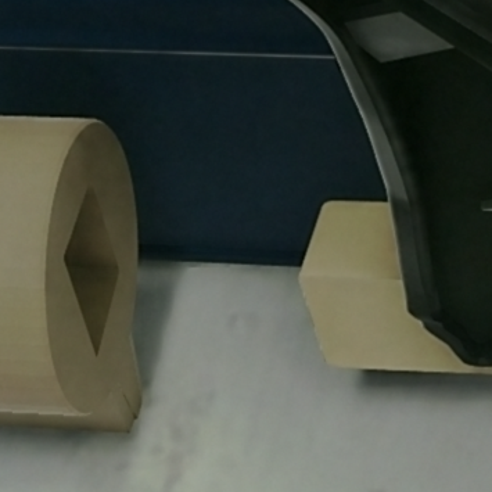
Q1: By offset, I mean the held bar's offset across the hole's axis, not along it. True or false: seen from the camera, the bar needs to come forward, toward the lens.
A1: True
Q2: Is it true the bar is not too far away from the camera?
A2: No
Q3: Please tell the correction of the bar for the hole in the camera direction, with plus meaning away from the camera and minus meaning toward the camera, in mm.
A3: -10 mm
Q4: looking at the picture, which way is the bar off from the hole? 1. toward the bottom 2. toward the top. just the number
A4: 1
